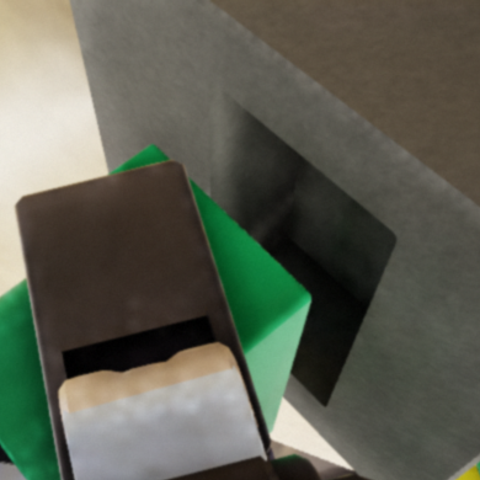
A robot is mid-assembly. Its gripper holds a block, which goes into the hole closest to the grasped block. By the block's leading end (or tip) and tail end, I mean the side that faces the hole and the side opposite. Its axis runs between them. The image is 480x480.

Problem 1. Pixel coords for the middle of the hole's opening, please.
(277, 273)
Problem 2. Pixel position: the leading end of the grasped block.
(223, 313)
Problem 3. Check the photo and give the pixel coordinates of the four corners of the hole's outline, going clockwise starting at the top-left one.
(208, 78), (398, 236), (325, 408), (212, 294)
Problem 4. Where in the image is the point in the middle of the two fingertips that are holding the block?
(122, 281)
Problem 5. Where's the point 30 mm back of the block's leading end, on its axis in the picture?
(80, 427)
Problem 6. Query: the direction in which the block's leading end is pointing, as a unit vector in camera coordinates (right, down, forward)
[0.77, -0.59, 0.23]
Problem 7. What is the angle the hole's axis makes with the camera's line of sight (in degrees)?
68 deg
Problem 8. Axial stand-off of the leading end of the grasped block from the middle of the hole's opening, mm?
13.4 mm
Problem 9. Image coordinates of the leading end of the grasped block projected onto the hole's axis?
(221, 318)
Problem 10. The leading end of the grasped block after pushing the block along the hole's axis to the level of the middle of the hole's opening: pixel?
(281, 267)
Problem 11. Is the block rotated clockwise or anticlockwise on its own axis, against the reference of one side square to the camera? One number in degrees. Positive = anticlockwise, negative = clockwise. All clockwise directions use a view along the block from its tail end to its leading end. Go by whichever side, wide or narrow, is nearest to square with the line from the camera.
+18
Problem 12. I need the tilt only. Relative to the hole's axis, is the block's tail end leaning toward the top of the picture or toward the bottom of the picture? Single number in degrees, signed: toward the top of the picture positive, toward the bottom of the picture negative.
0
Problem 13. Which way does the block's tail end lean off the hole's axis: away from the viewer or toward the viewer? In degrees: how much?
away, 1 deg
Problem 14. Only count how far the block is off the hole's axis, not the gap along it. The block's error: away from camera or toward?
Toward the camera.
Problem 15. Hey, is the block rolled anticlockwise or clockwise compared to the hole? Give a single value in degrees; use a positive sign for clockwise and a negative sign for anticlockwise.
+1
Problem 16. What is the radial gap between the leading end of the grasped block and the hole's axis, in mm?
3.1 mm
